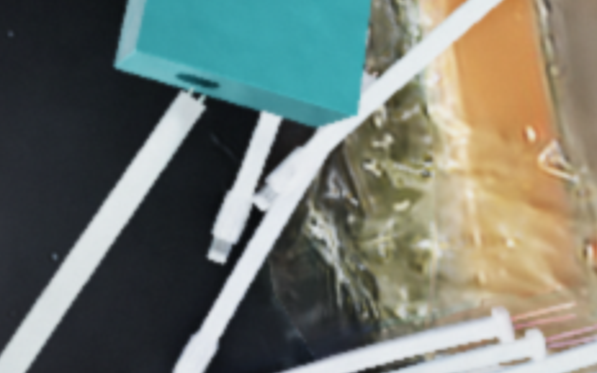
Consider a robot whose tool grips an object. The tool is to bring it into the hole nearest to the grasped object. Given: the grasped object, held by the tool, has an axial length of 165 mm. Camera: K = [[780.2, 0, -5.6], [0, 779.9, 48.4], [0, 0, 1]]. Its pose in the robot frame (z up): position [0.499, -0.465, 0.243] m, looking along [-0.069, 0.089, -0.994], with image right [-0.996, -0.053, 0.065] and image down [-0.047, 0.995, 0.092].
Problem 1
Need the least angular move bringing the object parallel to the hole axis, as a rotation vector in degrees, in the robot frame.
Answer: [12, -10, 17]
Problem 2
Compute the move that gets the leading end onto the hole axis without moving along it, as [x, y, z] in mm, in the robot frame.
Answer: [-0.7, 1.9, -4.2]
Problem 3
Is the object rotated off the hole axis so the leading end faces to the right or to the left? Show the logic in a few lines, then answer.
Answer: Leading end at [198, 91]
50 mm back along its center line: [80, 272]
If it were straight, that would be at [159, 310]
The difference has a component of 86.2 px to the left
At about 4.61 px/mm, that's 86.2 / 4.61 = 18.7 mm
Its rear end leans asin(18.7 / 50) = 22° that way, so its leading end points to the right
Answer: Right
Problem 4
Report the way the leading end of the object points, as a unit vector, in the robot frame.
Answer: [-0.52, -0.84, -0.11]
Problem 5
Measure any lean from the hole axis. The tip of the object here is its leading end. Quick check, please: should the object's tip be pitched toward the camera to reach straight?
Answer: No
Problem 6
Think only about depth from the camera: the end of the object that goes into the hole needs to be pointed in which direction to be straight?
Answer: Away from the camera
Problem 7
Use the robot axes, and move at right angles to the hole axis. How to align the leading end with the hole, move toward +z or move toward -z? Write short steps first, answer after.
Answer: Move to the right ≈ -0.6 mm, along [-0.94, 0.09, 0.33]
Move further from the camera ≈ 4.6 mm, along [-0.26, 0.42, -0.87]
z: -0.6 × 0.33 + 4.6 × -0.87 = -4.2 mm
Answer: -z
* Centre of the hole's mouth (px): [197, 81]
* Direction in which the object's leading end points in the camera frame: [0.56, -0.83, 0.08]
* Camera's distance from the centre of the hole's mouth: 19.5 cm
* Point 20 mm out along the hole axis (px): [183, 161]
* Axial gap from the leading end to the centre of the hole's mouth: 4.0 mm
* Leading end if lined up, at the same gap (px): [194, 96]
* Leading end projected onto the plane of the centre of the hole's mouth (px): [201, 75]
